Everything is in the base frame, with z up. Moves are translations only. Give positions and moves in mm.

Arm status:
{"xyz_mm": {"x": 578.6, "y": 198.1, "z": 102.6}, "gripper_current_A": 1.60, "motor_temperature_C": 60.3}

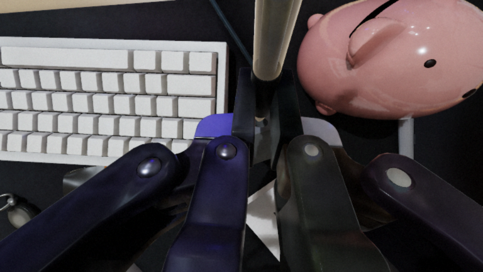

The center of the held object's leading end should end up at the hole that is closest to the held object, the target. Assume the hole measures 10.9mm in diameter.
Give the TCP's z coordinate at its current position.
102.6 mm
